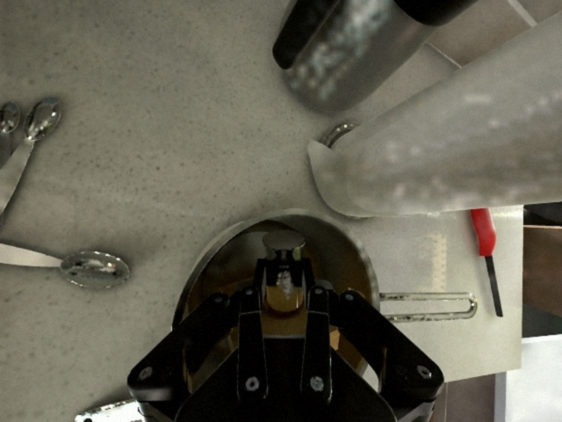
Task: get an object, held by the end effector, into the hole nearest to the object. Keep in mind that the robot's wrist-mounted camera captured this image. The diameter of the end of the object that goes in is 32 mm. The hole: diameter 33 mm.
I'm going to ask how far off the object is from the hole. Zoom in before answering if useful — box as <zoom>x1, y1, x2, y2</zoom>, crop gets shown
<zoom>210, 230, 360, 380</zoom>
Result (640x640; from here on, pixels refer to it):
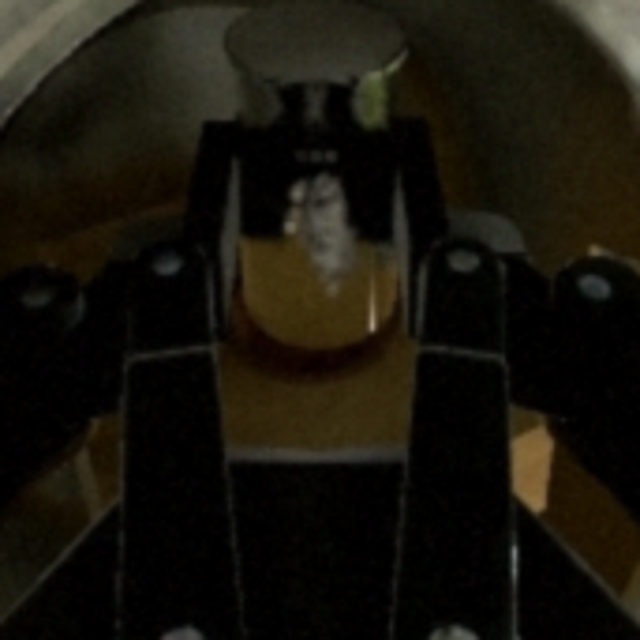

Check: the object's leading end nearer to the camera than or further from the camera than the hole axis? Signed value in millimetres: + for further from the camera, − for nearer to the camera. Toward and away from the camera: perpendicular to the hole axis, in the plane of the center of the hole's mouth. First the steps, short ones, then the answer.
Leading end at (319, 292), hole at (310, 306)
Gap along the axis ≈ 3.5 mm
Pushed straight in, it lands at (320, 304)
Its miss has a component of 1.7 px further from the camera
Scale that way ≈ 3.79 px/mm
Offset = 1.7 / 3.79 = 0.4 mm
Answer: 0.4

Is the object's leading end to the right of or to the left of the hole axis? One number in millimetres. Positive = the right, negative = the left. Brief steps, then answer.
Leading end at (319, 292), hole at (310, 306)
Gap along the axis ≈ 3.5 mm
Pushed straight in, it lands at (320, 304)
Its miss has a component of 10.0 px to the right
Scale that way ≈ 4.71 px/mm
Offset = 10.0 / 4.71 = 2.1 mm
Answer: 2.1
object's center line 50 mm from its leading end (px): (316, 82)
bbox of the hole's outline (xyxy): [232, 248, 388, 374]
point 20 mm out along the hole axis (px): (307, 233)
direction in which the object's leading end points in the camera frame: [0.02, 0.94, 0.33]
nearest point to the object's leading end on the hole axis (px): (309, 294)
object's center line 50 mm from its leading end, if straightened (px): (314, 92)
